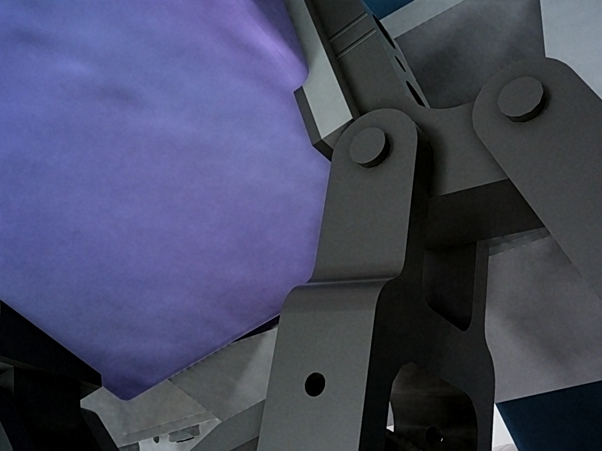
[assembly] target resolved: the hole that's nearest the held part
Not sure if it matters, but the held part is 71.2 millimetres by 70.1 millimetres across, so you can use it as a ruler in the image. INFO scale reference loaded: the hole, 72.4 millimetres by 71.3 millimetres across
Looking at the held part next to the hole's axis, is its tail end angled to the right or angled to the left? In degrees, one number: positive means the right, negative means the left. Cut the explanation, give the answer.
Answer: 1
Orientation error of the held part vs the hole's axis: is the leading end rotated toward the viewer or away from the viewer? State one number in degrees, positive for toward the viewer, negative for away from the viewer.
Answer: 0
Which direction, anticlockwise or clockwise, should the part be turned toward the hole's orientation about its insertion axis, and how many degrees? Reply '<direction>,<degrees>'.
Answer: clockwise,15
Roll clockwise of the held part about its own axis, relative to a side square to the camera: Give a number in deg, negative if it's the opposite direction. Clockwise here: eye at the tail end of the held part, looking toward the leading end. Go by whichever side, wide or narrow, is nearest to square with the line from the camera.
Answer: 23
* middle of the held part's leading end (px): (266, 216)
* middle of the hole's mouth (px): (386, 119)
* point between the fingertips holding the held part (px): (162, 130)
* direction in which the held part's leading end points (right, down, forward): [0.59, 0.65, 0.48]
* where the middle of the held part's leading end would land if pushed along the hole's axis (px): (270, 219)
